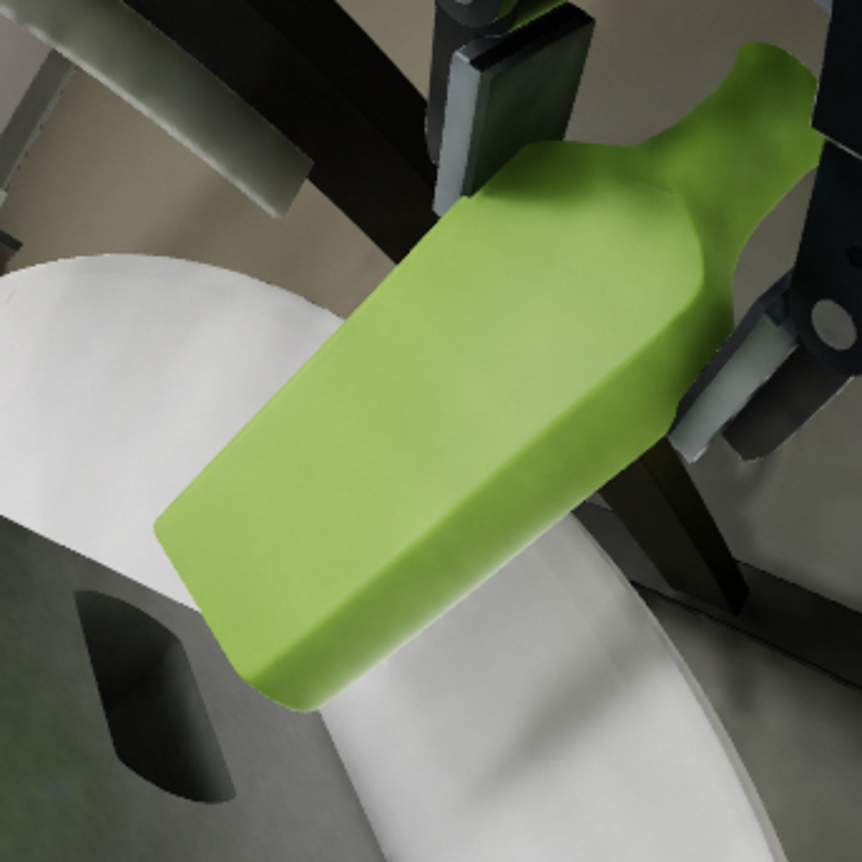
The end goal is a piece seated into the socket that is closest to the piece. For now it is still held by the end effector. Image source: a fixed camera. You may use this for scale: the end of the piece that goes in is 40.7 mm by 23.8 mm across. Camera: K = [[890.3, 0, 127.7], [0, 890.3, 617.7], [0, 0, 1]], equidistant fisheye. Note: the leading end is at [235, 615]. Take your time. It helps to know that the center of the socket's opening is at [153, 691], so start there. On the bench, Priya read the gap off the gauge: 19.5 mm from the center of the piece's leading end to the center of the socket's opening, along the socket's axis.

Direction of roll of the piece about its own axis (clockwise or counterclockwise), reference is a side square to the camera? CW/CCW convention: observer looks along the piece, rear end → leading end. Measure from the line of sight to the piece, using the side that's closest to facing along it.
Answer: clockwise

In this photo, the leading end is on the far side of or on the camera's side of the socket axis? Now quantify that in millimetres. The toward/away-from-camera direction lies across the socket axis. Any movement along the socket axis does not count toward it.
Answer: camera's side, 0.5 mm

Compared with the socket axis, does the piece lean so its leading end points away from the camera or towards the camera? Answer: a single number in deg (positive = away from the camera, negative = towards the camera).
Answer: -4

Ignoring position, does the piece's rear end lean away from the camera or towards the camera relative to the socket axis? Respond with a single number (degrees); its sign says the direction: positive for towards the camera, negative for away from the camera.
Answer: -4

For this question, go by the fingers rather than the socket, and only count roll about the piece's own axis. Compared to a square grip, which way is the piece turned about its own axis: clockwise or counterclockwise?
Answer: clockwise

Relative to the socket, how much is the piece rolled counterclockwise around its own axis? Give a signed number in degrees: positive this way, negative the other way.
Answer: 14
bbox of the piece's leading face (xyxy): [151, 522, 315, 716]
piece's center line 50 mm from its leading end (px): [484, 390]
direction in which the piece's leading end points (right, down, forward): [-0.67, 0.63, 0.39]
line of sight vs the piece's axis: 72°
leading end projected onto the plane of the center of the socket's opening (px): [152, 692]
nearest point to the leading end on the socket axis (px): [235, 614]
